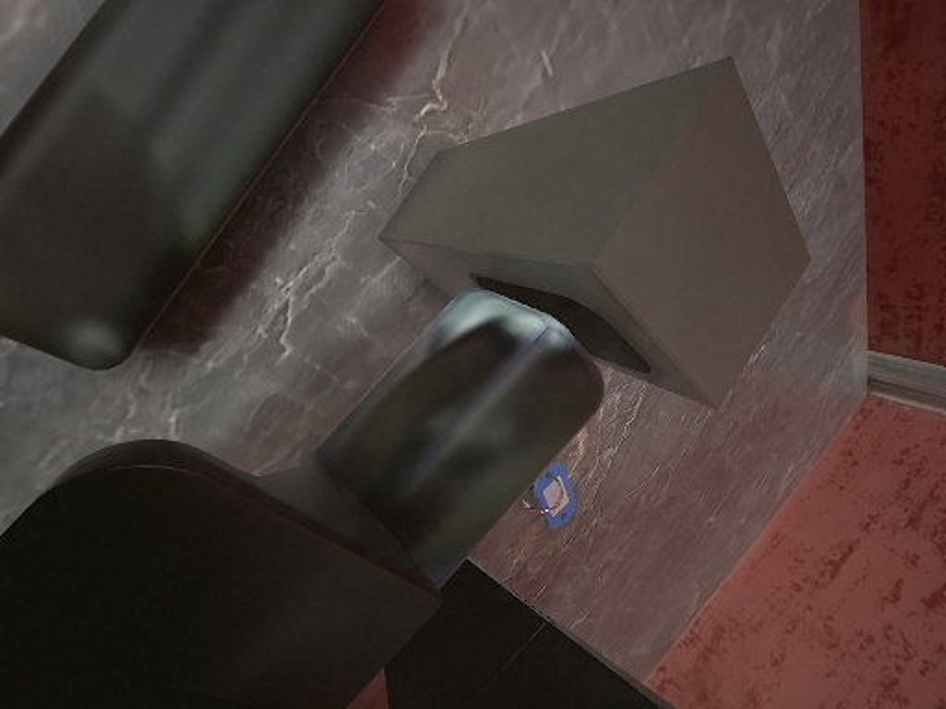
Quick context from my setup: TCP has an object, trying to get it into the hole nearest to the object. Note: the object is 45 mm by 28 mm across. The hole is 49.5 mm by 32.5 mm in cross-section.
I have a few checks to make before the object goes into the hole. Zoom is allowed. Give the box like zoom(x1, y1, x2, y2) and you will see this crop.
zoom(360, 180, 770, 590)
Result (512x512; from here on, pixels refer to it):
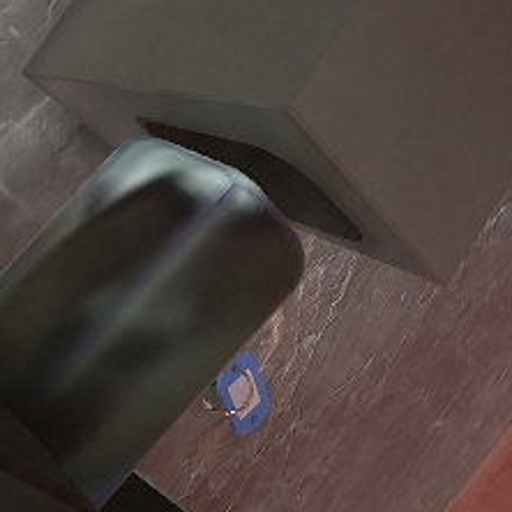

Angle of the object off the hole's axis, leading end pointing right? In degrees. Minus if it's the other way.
9

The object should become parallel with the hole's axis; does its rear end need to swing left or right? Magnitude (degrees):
9 deg right

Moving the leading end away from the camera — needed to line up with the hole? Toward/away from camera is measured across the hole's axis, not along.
yes

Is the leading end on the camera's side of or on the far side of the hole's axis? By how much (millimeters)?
9.1 mm to the camera's side

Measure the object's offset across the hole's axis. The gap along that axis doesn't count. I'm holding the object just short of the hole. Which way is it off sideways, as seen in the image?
Left.

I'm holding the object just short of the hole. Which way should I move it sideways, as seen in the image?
Right.

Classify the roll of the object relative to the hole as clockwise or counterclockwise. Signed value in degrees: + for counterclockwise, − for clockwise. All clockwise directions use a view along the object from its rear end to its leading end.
4

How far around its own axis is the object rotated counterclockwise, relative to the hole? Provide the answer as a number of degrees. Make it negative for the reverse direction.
4

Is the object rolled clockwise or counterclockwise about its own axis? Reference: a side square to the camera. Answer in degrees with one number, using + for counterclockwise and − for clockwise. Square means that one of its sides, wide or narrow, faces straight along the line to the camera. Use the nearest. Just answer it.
-32

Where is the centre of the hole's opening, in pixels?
(241, 176)

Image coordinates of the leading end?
(224, 181)

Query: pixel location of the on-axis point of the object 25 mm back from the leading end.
(134, 280)

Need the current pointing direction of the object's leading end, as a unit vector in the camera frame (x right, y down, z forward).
[0.67, -0.74, 0.03]

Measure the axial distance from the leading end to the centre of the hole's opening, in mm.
4.6

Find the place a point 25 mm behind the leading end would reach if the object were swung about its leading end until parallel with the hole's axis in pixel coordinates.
(150, 292)

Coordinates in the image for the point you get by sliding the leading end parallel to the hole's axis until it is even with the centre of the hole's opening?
(237, 161)
